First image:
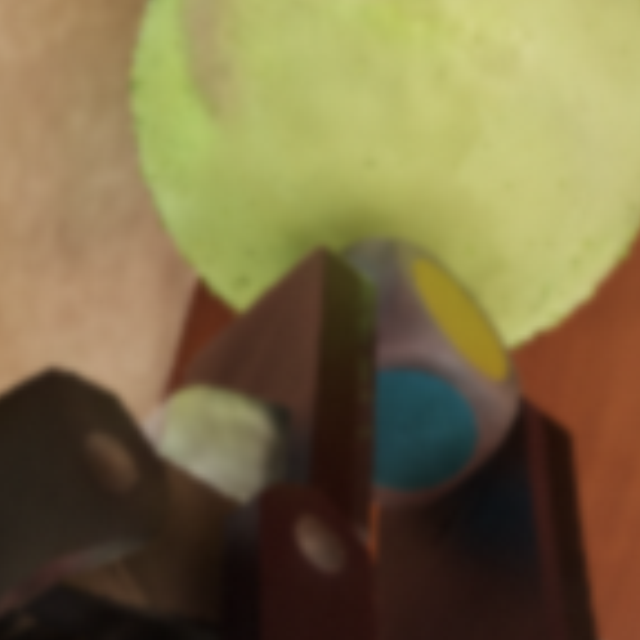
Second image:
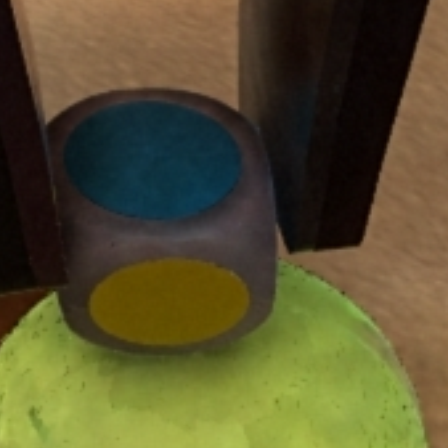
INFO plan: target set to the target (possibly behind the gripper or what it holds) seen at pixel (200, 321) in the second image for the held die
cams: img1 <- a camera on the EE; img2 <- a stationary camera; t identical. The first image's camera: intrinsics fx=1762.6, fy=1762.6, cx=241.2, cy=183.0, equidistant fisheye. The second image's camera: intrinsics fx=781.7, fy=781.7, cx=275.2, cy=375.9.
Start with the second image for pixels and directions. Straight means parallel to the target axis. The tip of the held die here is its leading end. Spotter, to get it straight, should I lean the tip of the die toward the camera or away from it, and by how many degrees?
Toward the camera, 8°
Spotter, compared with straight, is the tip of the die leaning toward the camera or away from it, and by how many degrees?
Away from the camera, 8°
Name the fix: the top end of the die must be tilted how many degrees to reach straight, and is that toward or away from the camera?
8 degrees away from the camera
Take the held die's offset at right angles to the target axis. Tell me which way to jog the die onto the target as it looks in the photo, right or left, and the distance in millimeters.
Right, 3.8 millimeters
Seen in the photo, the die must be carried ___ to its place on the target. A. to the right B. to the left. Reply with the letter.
A
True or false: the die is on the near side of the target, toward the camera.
False
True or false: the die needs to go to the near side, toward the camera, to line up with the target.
True
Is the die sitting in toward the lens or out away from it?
out
